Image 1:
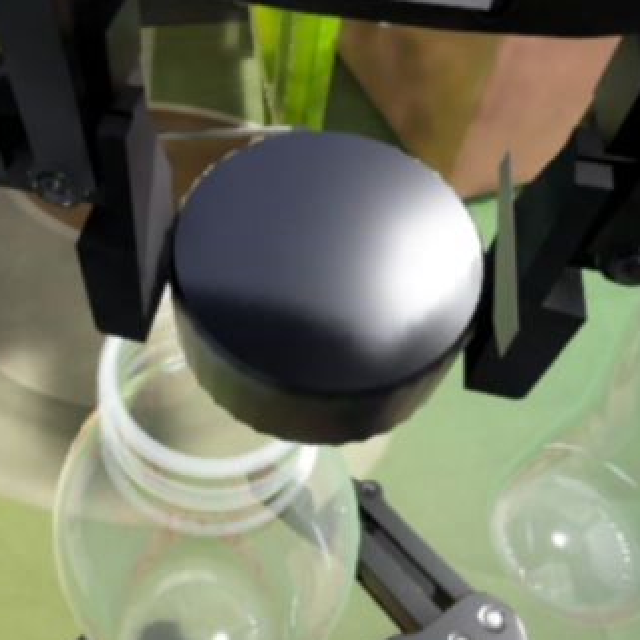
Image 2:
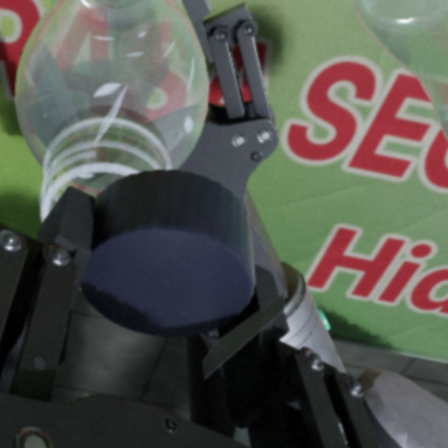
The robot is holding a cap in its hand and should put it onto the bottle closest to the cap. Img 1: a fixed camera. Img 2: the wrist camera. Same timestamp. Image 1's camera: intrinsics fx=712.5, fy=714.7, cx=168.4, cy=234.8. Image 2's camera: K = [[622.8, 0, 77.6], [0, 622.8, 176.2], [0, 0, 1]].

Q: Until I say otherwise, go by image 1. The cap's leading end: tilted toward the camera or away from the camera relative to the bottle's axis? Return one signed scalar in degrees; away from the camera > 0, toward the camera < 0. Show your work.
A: Leading end at (310, 309)
10 mm back along its center line: (317, 275)
If it were straight, that would be at (319, 268)
The difference has a component of 7.5 px toward the camera
At about 5.82 px/mm, that's 7.5 / 5.82 = 1.3 mm
Its tail end leans asin(1.3 / 10) = 7° that way, so its leading end points away from the camera
Answer: 7
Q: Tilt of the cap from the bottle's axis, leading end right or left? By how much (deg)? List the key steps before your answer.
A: Leading end at (310, 309)
10 mm back along its center line: (317, 275)
If it were straight, that would be at (319, 268)
The difference has a component of 1.2 px left
At about 7.5 px/mm, that's 1.2 / 7.5 = 0.2 mm
Its tail end leans asin(0.2 / 10) = 1° that way, so its leading end points right
Answer: Right, 1°
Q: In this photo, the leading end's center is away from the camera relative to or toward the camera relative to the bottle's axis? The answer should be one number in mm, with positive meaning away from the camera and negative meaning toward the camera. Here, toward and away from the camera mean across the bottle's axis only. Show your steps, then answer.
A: Image 1: leading end at (310, 309), bottle at (210, 362)
Image 2: leading end at (166, 230), bottle at (103, 219)
Let g be the gap along the axis, d the offset away from image 1's camera, and s the offset to the right in image 1
s ≈ 13.7 mm
In image 1 it looks 8.2 mm out along the axis: 0.5 g + 0.86 d - 0.11 s = 8.2
In image 2 it looks 1.6 mm out along the axis: 0.64 g - 0.71 d + 0.3 s = 1.6
Solving: g = 5.2 mm, d = 8.2 mm
Answer: 8.2
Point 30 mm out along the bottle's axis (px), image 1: (213, 231)
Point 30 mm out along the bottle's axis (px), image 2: (97, 306)
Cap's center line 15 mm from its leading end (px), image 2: (164, 278)
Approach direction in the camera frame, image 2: [0.08, -0.58, 0.81]
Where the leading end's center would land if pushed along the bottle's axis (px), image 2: (166, 217)
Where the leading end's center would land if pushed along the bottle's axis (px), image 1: (306, 329)
